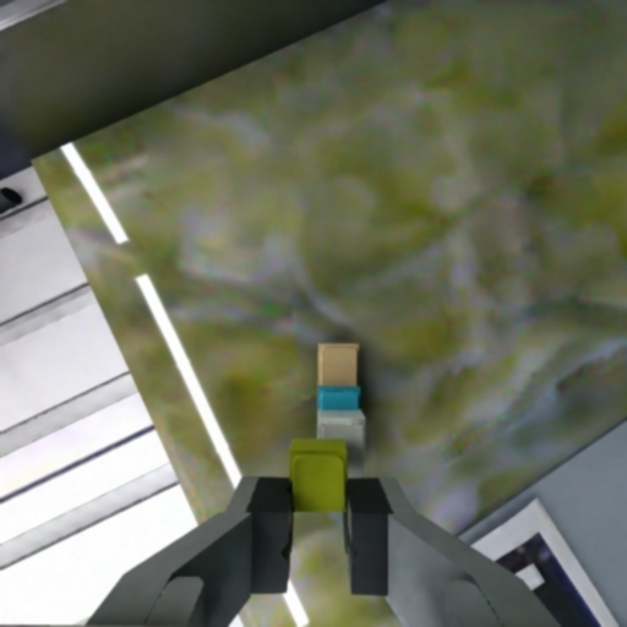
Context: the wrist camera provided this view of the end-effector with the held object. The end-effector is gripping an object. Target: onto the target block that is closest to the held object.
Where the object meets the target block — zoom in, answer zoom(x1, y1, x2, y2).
zoom(250, 390, 420, 560)
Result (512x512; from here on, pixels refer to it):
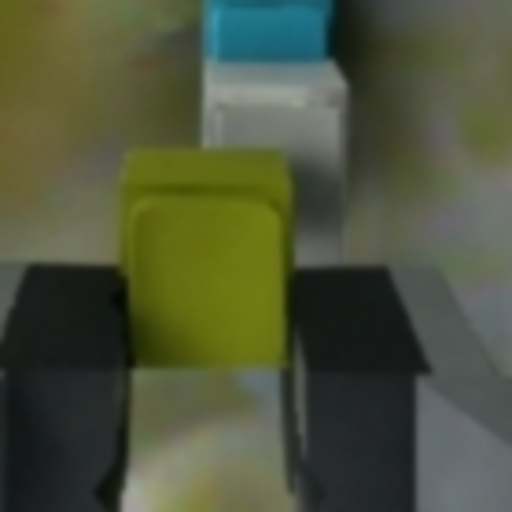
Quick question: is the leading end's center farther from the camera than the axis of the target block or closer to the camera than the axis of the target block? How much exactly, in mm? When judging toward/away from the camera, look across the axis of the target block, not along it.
Closer, 1.2 mm
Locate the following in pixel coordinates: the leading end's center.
(205, 228)
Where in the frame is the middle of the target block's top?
(279, 202)
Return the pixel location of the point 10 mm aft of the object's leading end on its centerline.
(207, 277)
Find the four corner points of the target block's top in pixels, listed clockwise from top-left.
(216, 100), (342, 102), (341, 305), (214, 304)
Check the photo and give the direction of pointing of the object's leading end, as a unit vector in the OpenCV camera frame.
[0.00, 0.12, 0.99]
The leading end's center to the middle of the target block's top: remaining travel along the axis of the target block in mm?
5.5 mm
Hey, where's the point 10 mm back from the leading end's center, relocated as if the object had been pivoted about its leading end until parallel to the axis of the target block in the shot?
(207, 287)
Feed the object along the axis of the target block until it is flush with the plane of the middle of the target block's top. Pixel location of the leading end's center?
(204, 202)
